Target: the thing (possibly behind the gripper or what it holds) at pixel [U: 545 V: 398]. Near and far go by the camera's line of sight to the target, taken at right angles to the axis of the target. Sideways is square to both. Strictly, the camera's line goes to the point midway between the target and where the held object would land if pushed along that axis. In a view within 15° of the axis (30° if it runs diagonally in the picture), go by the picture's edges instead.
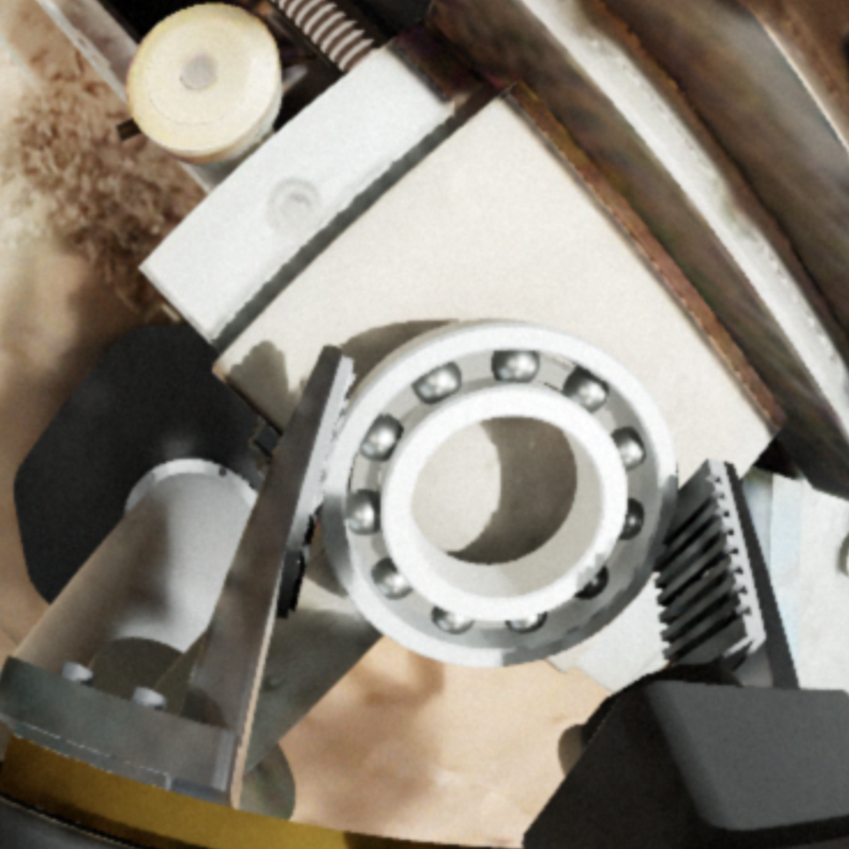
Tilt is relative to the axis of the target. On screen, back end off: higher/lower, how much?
Lower, 5°

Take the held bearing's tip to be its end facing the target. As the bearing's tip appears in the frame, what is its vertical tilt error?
Tip tilted up

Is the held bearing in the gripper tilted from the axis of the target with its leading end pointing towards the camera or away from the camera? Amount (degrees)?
away, 3 deg

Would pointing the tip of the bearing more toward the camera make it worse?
No

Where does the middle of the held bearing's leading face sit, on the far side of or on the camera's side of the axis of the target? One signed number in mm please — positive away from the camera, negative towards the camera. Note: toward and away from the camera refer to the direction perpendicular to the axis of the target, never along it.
-5.1

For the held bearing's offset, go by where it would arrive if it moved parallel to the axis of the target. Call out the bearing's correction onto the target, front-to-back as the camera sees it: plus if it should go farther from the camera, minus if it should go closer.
+5.1 mm

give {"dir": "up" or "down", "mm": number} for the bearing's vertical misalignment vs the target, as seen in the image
{"dir": "down", "mm": 22.3}

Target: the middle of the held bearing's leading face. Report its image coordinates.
(493,484)

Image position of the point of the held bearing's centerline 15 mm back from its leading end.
(507,509)

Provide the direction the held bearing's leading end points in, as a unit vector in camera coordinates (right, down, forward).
[-0.23, -0.17, 0.96]

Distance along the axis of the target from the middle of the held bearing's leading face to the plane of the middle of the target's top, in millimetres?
12.5 mm

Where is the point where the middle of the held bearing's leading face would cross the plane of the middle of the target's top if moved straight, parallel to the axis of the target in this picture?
(478,471)

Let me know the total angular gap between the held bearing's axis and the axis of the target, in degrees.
6 deg
